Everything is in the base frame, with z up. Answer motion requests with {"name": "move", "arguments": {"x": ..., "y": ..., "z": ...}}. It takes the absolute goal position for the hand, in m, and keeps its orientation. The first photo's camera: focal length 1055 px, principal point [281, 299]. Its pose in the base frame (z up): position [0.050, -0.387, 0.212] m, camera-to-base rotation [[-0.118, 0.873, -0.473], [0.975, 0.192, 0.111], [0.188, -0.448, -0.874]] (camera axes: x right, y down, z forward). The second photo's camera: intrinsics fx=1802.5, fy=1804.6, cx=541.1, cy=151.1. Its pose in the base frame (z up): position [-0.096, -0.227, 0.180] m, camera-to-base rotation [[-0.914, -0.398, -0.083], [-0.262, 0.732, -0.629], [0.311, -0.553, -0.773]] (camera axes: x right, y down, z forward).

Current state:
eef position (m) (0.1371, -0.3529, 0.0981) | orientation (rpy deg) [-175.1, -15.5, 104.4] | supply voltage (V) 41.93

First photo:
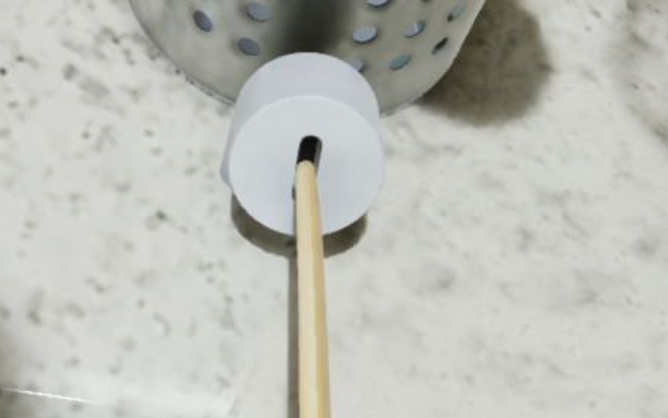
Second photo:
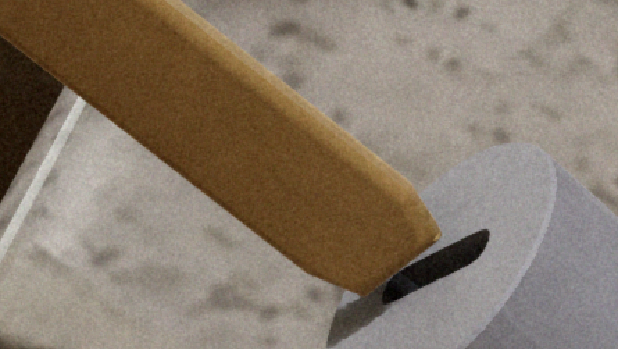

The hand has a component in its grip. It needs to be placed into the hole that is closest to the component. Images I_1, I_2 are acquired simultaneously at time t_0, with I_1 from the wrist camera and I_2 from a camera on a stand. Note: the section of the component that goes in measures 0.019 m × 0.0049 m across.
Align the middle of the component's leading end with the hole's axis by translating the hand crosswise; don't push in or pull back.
{"name": "move", "arguments": {"x": 0.1360, "y": -0.3540, "z": 0.1002}}

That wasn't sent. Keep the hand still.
{"name": "move", "arguments": {"x": 0.1371, "y": -0.3529, "z": 0.0981}}
